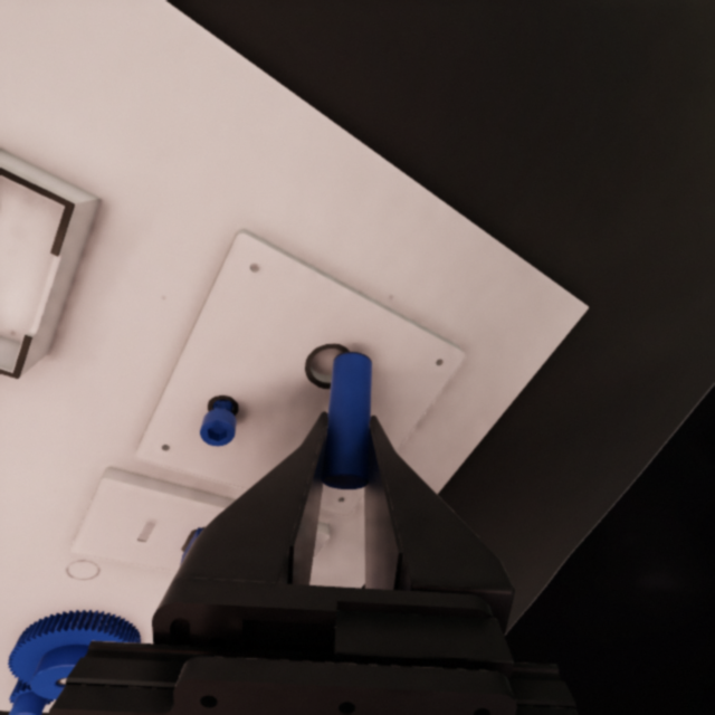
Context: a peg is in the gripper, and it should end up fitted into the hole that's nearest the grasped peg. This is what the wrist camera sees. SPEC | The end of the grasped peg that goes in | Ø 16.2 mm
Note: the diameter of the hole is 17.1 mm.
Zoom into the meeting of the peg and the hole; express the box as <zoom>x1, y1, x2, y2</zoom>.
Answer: <zoom>230, 300, 480, 550</zoom>
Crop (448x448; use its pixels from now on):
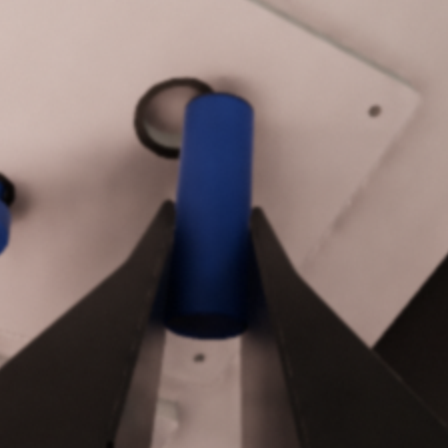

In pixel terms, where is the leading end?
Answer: [219, 111]

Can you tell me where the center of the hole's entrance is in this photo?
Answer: [179, 118]

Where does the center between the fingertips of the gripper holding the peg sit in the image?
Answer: [214, 229]

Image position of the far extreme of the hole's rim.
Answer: [189, 147]

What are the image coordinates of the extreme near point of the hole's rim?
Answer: [168, 88]

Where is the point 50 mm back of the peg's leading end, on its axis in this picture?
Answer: [205, 328]

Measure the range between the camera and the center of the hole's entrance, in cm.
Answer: 16.8 cm

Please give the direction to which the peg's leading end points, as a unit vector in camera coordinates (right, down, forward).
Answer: [0.04, -0.82, 0.58]

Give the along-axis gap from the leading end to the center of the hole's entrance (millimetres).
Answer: 7.1 mm

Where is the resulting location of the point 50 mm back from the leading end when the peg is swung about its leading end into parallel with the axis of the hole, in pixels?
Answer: [273, 245]

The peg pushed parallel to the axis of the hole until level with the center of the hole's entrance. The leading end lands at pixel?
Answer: [214, 97]

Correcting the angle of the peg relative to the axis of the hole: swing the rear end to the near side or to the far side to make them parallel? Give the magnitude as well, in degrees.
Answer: Near side, 25 deg

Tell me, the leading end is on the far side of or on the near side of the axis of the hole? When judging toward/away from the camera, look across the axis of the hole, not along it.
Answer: Near side

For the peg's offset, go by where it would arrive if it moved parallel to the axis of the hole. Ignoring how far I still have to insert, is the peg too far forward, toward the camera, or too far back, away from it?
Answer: It's too far forward.

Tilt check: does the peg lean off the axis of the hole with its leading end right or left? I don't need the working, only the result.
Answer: Right

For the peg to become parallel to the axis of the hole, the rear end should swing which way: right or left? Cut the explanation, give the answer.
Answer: Right

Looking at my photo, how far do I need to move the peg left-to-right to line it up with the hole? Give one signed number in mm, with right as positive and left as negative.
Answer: -9.6 mm

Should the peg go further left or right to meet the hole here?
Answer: left

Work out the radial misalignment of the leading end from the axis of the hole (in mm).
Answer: 9.9 mm
